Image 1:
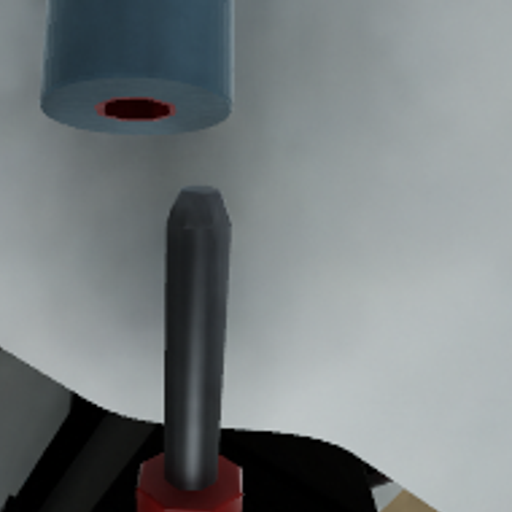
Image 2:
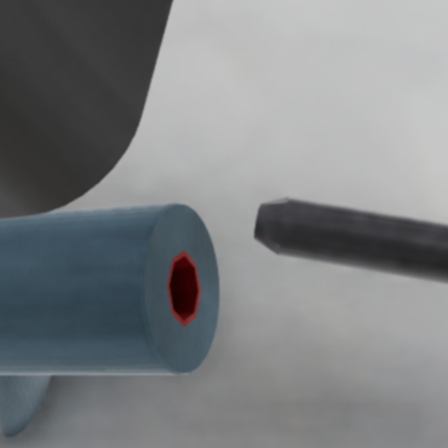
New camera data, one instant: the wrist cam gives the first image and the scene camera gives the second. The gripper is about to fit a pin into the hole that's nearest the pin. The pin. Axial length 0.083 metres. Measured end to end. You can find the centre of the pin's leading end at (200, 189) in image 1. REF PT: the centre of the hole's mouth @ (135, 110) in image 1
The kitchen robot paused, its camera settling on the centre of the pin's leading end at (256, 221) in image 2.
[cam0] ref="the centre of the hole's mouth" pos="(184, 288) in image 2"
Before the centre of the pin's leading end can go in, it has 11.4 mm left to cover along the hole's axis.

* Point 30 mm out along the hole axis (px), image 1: (128, 336)
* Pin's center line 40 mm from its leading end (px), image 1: (191, 456)
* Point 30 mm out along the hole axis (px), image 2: (381, 281)
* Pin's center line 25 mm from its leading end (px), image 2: (429, 250)
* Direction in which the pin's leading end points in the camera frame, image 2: [-0.98, -0.17, 0.08]
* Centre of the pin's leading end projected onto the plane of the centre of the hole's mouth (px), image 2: (185, 225)
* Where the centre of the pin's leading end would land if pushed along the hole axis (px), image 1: (202, 102)

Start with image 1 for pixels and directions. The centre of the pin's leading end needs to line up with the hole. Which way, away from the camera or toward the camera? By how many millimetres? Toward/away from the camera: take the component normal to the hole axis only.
Away, 4.0 mm

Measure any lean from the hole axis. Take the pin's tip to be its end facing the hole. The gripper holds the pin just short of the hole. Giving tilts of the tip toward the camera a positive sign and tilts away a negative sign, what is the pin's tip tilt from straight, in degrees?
+24°

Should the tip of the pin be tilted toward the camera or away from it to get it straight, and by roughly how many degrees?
Away from the camera, 24°

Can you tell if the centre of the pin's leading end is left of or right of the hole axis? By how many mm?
Right, 8.4 mm

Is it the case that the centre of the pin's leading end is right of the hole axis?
Yes

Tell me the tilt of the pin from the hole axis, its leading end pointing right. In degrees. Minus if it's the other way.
-1

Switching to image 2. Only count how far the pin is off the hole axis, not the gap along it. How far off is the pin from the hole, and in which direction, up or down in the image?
9.3 mm up

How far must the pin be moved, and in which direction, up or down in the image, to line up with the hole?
9.3 mm down
